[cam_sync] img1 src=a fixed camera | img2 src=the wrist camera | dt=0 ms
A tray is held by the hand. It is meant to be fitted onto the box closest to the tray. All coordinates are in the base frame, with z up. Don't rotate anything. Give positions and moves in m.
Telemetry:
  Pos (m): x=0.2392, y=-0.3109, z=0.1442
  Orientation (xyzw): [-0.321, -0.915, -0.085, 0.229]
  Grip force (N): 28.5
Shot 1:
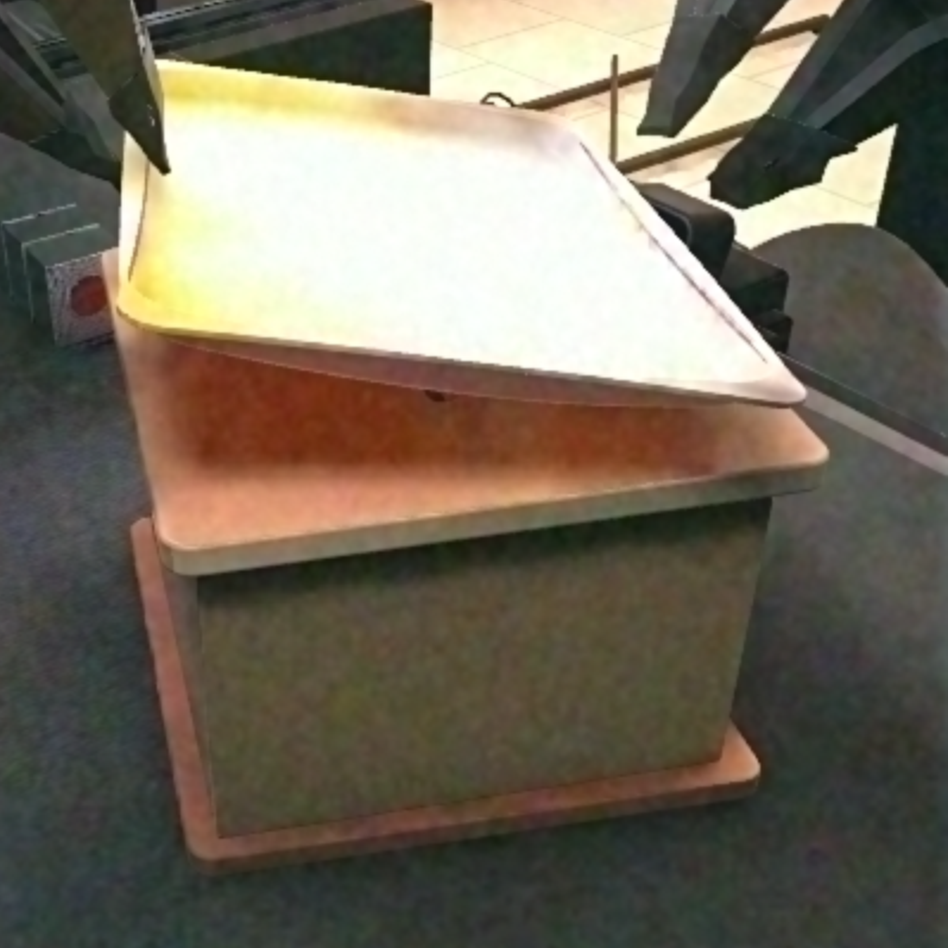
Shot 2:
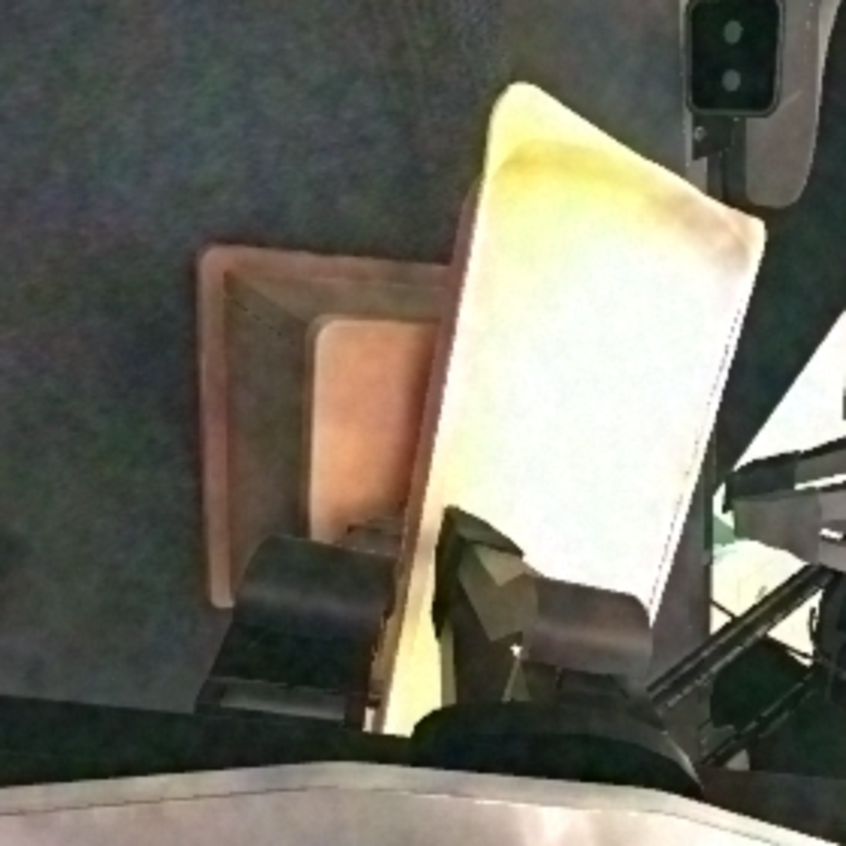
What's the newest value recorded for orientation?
[-0.321, -0.915, -0.085, 0.229]
